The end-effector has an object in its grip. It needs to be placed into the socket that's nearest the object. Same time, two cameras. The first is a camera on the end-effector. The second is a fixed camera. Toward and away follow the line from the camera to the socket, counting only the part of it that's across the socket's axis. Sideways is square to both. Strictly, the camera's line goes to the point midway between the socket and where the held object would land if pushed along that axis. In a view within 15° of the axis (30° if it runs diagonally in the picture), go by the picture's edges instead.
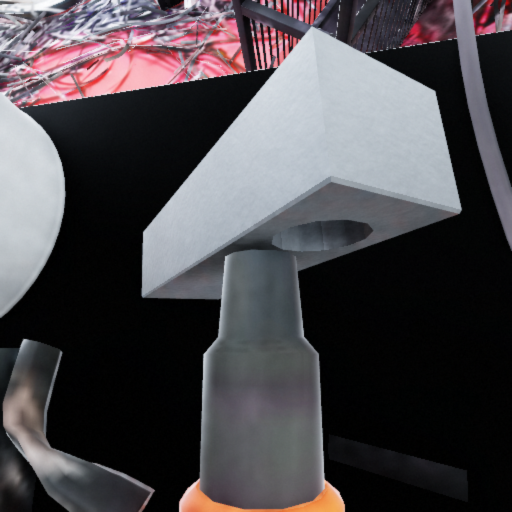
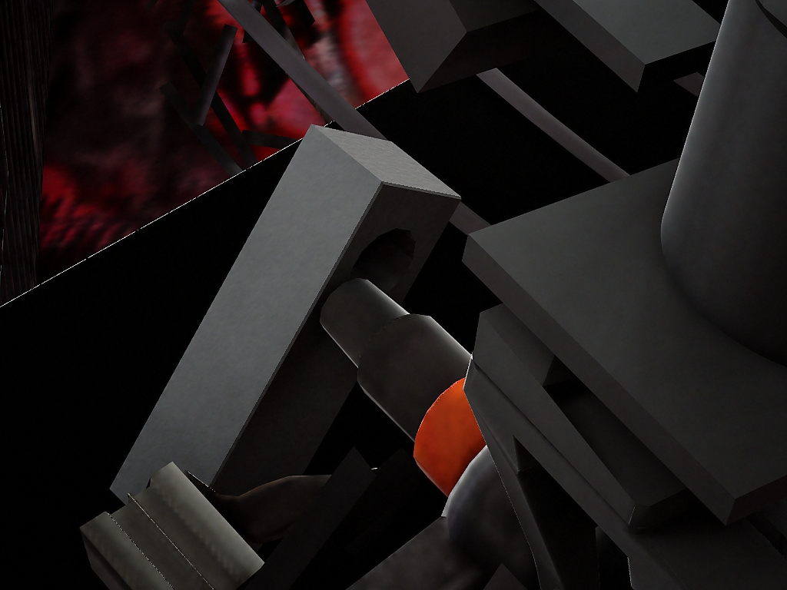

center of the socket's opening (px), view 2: (382,265)
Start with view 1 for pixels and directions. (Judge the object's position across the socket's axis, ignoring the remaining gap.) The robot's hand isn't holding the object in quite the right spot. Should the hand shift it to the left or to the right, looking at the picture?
It should shift it to the right.
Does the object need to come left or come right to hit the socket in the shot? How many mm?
Right, 11.9 mm
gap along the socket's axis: 2.4 mm
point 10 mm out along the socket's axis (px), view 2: (412,290)
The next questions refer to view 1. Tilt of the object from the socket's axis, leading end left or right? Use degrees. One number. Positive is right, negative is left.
3
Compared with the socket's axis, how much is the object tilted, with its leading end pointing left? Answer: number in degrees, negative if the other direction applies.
-3
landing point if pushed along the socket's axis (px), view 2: (339,298)
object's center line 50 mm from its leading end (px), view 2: (493,448)
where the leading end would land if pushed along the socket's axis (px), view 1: (259,247)
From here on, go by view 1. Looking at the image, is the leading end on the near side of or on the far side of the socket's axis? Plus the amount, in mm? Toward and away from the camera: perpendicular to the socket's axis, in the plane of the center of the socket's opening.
far side, 2.6 mm
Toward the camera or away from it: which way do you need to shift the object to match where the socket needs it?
Toward
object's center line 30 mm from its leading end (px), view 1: (261,425)
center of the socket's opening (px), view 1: (321,237)
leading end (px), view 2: (346,304)
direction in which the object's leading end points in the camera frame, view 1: [0.00, -0.97, 0.25]
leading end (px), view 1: (260,258)
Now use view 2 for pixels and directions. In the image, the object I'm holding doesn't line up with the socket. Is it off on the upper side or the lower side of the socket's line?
lower
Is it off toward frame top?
No
